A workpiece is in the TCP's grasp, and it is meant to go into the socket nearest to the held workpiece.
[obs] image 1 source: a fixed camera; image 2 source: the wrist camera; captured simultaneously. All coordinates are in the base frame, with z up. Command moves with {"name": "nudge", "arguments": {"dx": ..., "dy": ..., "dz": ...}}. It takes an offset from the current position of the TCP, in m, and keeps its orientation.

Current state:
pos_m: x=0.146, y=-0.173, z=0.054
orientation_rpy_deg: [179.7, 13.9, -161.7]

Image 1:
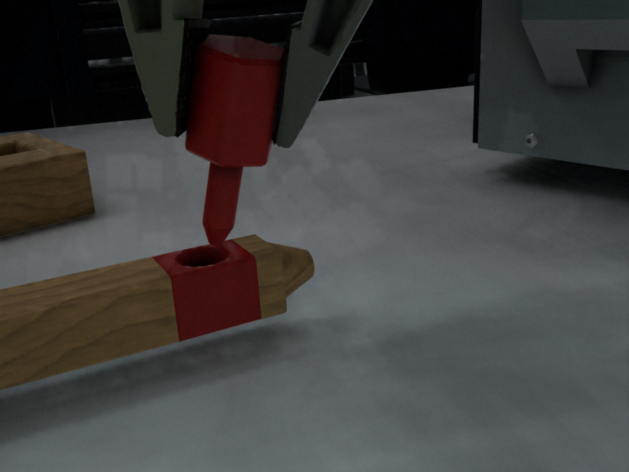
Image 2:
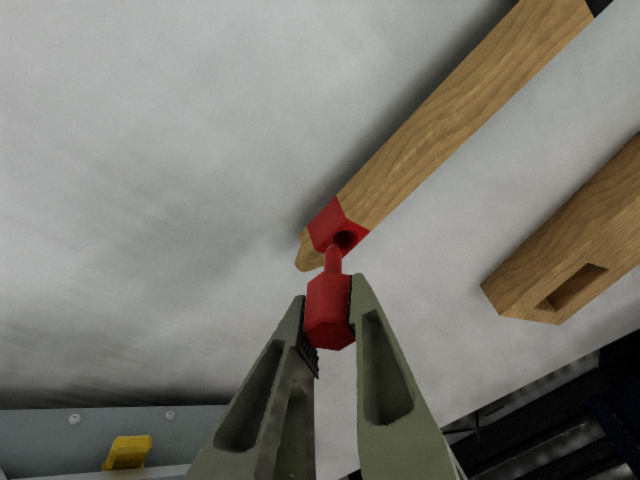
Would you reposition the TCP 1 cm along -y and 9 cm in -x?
{"name": "nudge", "arguments": {"dx": -0.090, "dy": -0.010, "dz": 0.000}}

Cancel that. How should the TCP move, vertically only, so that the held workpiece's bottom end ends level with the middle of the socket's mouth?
{"name": "nudge", "arguments": {"dx": 0.000, "dy": 0.000, "dz": -0.005}}
